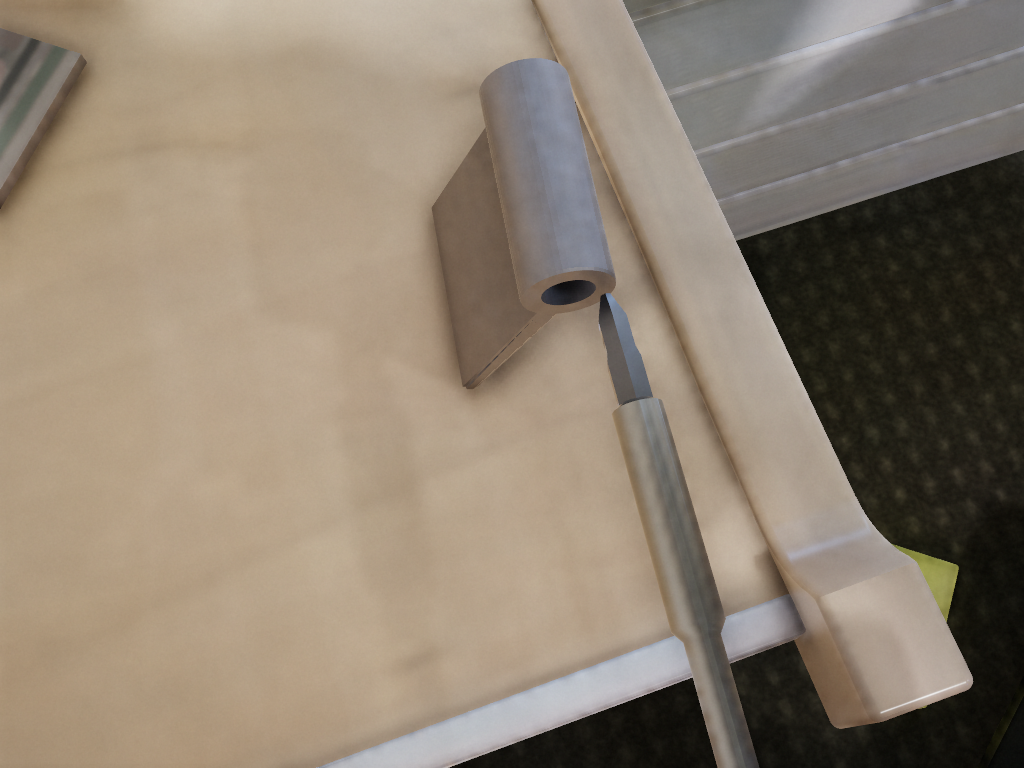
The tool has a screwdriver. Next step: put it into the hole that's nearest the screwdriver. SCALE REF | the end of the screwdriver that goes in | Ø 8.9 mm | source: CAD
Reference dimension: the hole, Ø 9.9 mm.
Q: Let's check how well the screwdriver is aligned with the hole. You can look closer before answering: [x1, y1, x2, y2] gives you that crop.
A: [490, 190, 750, 450]
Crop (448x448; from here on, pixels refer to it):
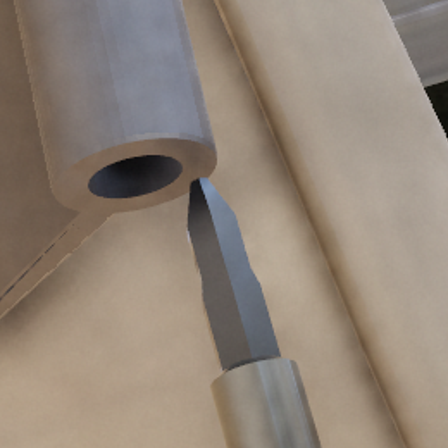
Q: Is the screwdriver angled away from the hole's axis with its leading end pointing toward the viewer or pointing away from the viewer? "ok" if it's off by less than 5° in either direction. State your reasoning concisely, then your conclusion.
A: Leading end at (198, 182)
20 mm back along its center line: (249, 361)
If it were straight, that would be at (240, 363)
The difference has a component of 0.2 px toward the viewer
At about 3.13 px/mm, that's 0.2 / 3.13 = 0.1 mm
Its tail end leans asin(0.1 / 20) = 0° that way
Answer: ok
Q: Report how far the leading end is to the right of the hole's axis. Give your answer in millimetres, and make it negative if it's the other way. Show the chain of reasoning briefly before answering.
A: Leading end at (198, 182), hole at (135, 177)
Gap along the axis ≈ 1.8 mm
Pushed straight in, it lands at (195, 166)
Its miss has a component of 61.1 px to the right
Scale that way ≈ 9.78 px/mm
Offset = 61.1 / 9.78 = 6.2 mm
Answer: 6.2
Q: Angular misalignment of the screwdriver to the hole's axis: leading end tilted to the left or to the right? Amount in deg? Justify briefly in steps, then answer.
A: Leading end at (198, 182)
20 mm back along its center line: (249, 361)
If it were straight, that would be at (240, 363)
The difference has a component of 9.2 px to the right
At about 10.18 px/mm, that's 9.2 / 10.18 = 0.9 mm
Its tail end leans asin(0.9 / 20) = 3° that way, so its leading end points to the left
Answer: 3° left
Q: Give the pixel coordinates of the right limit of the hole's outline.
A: (182, 166)
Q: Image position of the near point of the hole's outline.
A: (130, 157)
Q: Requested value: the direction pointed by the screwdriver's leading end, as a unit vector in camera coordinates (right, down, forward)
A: [-0.22, -0.91, 0.35]
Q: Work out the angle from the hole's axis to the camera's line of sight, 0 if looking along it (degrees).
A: 66
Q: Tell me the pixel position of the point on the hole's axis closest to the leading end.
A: (138, 193)
